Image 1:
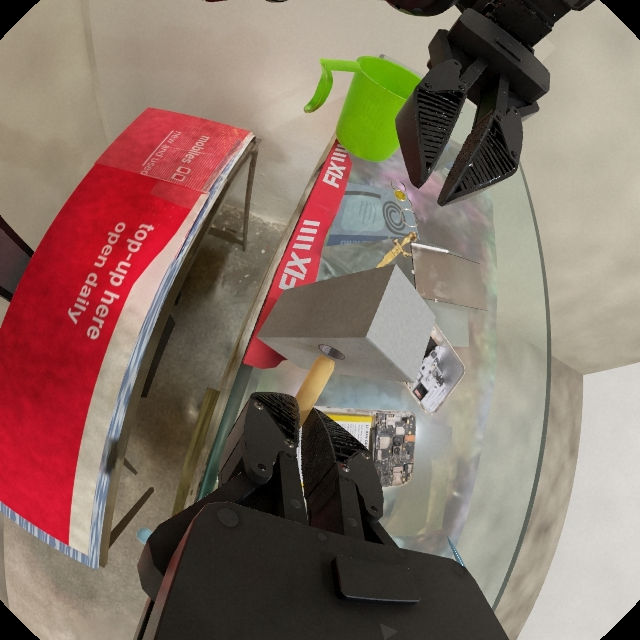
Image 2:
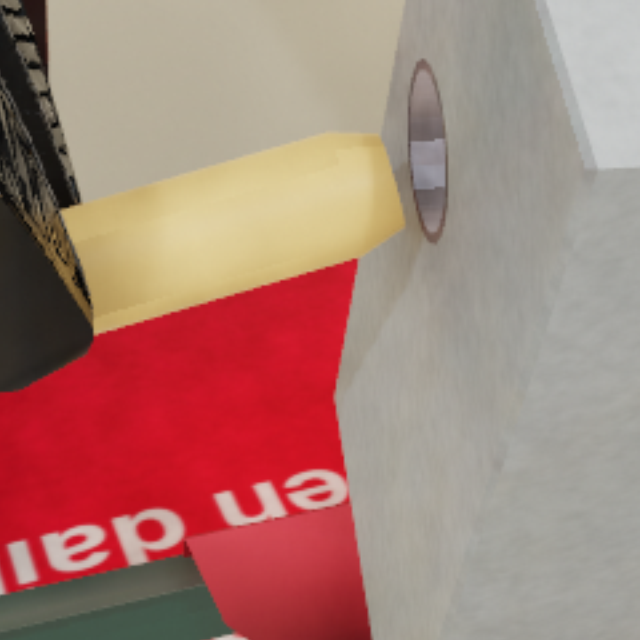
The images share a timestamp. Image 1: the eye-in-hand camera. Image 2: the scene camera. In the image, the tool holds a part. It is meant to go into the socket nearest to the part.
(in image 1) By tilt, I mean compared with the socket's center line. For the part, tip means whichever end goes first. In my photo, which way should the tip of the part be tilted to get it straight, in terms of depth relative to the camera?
Away from the camera
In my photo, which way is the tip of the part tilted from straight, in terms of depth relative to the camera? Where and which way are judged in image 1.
Toward the camera
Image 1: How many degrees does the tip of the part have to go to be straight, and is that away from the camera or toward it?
14°, away from the camera
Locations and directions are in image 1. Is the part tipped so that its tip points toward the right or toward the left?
Its tip points toward the right.
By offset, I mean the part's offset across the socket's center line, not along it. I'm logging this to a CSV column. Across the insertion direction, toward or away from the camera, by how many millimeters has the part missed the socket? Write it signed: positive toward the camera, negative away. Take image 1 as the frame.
-3.0
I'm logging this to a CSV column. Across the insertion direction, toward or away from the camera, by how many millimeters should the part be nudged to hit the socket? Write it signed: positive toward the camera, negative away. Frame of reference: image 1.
3.0
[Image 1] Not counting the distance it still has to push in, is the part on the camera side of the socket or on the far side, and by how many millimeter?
On the far side, 3.0 mm.
